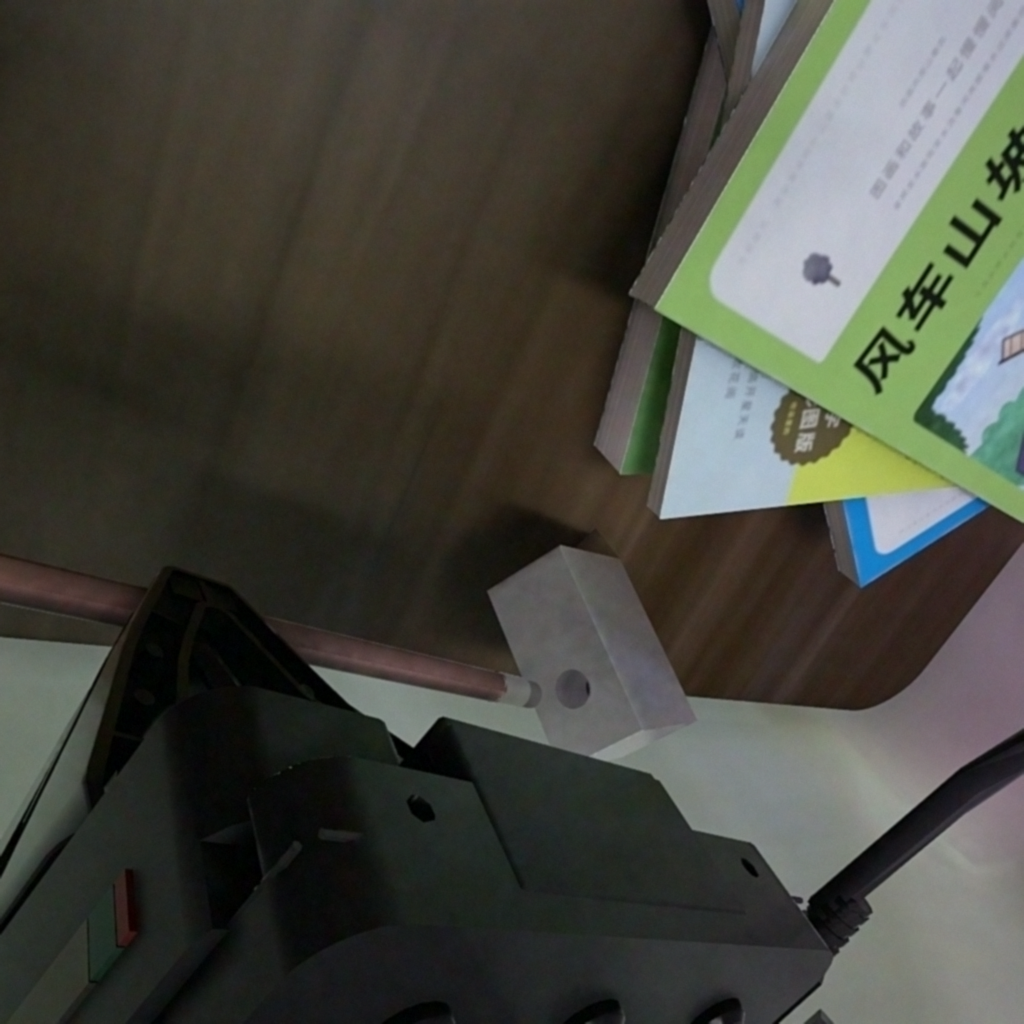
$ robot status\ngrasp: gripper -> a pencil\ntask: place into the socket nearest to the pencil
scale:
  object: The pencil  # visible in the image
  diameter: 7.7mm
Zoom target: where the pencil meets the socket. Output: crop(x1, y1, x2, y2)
crop(420, 610, 680, 870)
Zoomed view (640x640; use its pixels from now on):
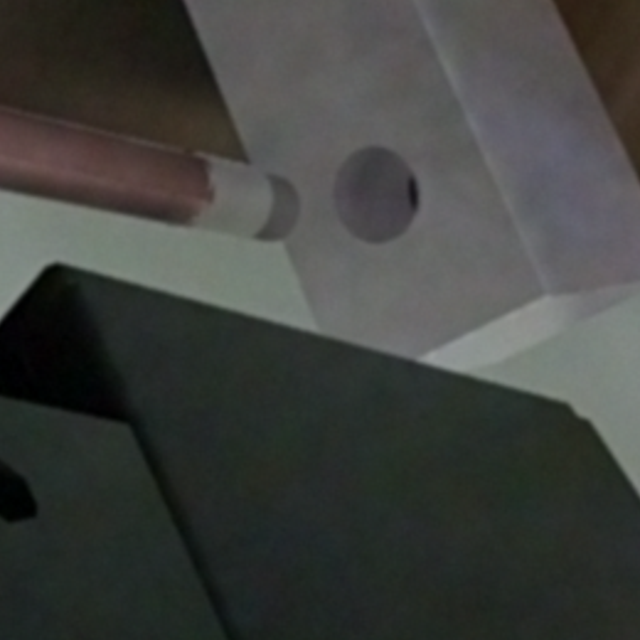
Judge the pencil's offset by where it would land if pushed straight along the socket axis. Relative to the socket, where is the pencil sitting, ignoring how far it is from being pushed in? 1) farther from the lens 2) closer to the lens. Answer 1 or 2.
2
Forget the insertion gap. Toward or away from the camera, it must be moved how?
Away from the camera
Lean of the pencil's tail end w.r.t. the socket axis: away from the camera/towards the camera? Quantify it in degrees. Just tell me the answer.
away, 8°
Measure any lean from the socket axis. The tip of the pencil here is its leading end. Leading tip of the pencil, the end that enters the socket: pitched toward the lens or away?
Toward the lens
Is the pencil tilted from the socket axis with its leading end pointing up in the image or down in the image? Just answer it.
down
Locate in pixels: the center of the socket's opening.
[375, 194]
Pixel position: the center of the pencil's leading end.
[279, 210]
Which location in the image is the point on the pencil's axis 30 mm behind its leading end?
[82, 166]
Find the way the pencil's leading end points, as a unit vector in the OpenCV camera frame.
[0.64, 0.29, 0.71]
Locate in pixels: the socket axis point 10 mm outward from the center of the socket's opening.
[334, 197]
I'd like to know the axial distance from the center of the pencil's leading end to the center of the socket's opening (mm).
31.6 mm
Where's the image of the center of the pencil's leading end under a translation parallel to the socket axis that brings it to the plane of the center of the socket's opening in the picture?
[414, 200]
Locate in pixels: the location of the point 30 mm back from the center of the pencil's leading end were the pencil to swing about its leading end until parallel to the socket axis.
[117, 222]
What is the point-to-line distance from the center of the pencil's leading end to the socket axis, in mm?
5.2 mm
